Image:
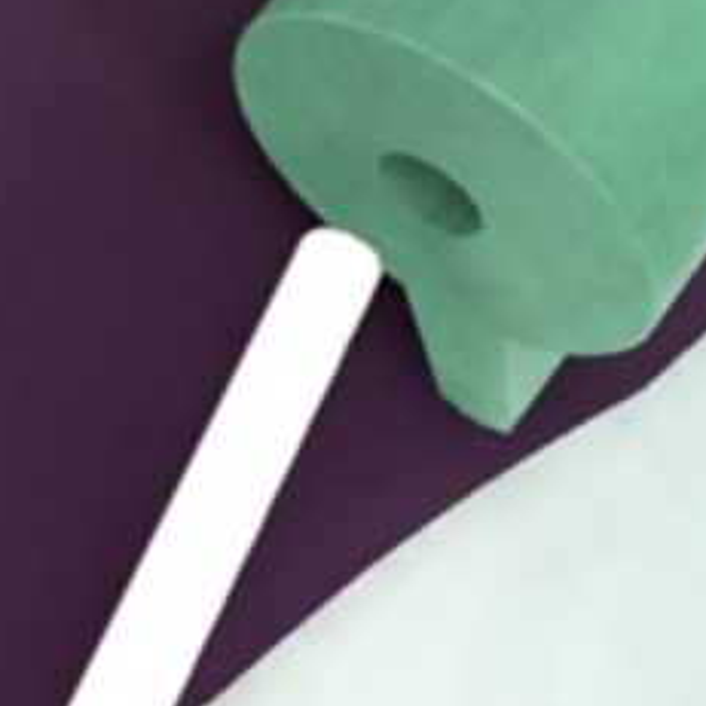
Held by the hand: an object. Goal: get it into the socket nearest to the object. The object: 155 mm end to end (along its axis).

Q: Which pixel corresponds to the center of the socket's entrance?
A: (429, 194)
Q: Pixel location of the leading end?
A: (345, 247)
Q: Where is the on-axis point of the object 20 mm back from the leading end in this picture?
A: (260, 421)
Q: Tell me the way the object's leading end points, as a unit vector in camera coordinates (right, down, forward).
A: [0.46, -0.84, 0.29]
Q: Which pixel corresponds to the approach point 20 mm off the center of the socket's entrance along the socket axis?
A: (313, 343)
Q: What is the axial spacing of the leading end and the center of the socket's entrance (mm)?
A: 10 mm
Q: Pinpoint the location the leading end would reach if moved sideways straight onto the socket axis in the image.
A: (372, 267)
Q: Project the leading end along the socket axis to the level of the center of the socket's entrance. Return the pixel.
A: (403, 175)
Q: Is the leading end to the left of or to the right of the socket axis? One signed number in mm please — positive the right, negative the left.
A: -3
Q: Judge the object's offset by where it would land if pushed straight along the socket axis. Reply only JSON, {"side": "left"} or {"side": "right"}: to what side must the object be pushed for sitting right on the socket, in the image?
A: {"side": "right"}
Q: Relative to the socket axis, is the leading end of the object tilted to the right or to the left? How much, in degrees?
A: Left, 11.4°
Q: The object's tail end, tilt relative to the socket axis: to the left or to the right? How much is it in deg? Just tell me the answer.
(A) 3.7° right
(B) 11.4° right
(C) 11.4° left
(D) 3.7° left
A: B
